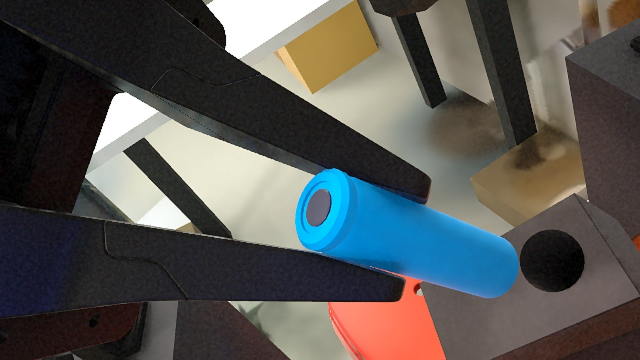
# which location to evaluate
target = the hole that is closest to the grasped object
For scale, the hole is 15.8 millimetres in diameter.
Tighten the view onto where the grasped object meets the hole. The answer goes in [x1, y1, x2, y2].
[230, 0, 590, 360]
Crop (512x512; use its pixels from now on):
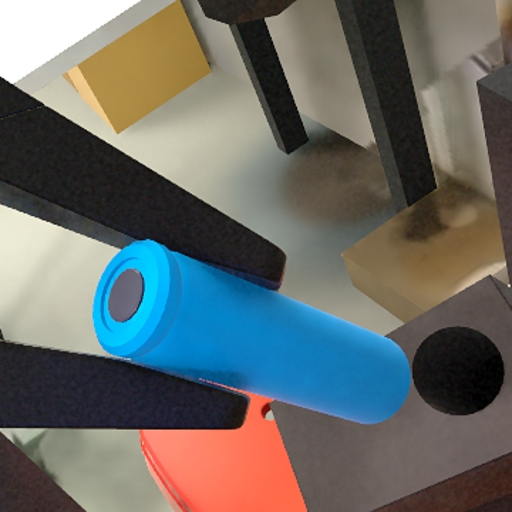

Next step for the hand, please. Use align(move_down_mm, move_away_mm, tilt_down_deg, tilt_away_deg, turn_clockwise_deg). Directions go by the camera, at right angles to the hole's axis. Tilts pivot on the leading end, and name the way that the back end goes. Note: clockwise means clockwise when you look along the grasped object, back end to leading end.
align(-6.1, -1.8, 1, -5, 0)

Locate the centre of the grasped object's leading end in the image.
x=371, y=379

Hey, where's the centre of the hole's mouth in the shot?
x=455, y=370

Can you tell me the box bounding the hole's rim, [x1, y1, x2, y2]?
[412, 326, 503, 415]

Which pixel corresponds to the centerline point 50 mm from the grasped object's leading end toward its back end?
x=123, y=294

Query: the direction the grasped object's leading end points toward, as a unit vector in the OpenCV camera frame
[0.78, 0.30, 0.54]

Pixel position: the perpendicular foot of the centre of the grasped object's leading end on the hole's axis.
x=393, y=346

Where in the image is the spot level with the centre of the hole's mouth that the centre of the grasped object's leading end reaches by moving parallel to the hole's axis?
x=435, y=399

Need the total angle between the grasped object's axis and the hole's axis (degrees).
5°
